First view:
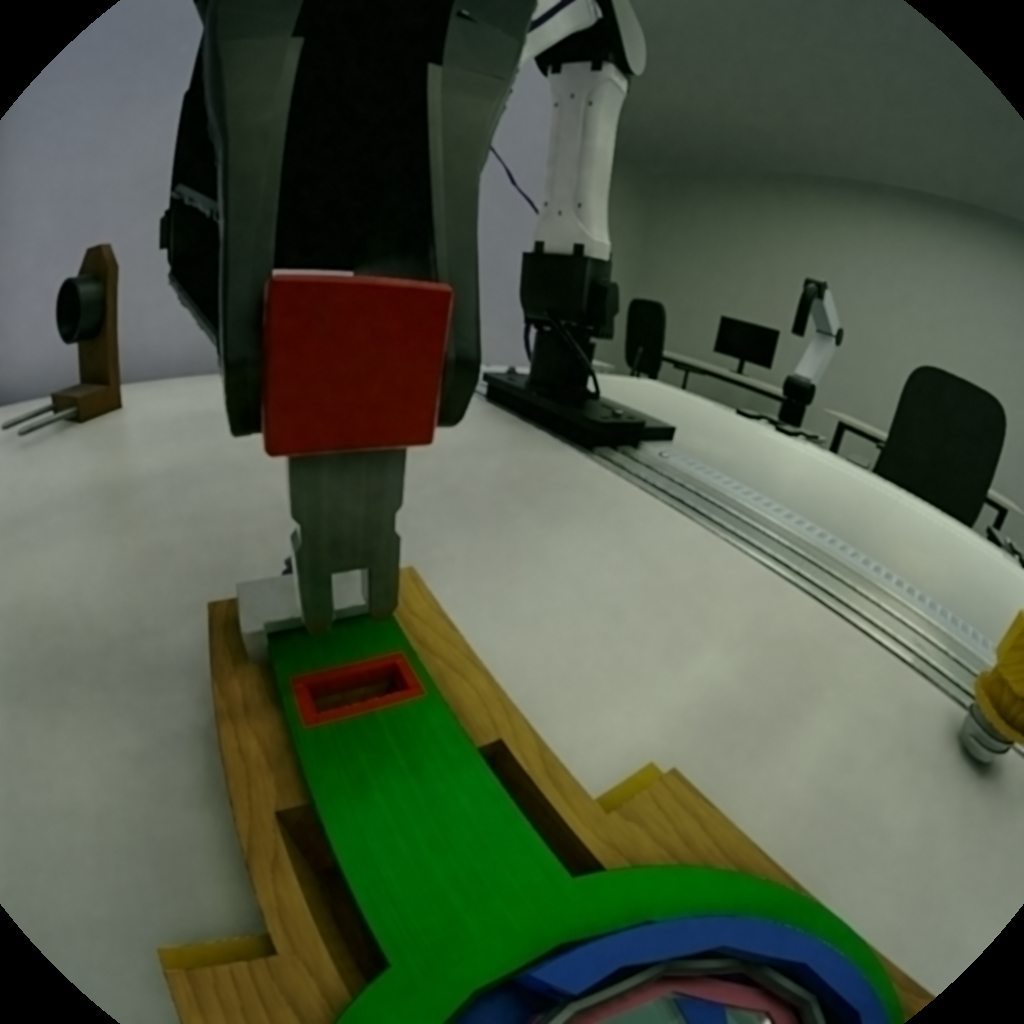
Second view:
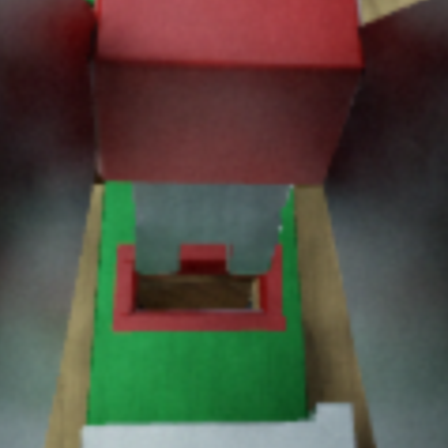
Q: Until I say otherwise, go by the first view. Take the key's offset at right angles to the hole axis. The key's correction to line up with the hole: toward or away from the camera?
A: Toward
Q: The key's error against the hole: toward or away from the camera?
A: Away
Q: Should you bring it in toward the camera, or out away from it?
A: In toward the camera
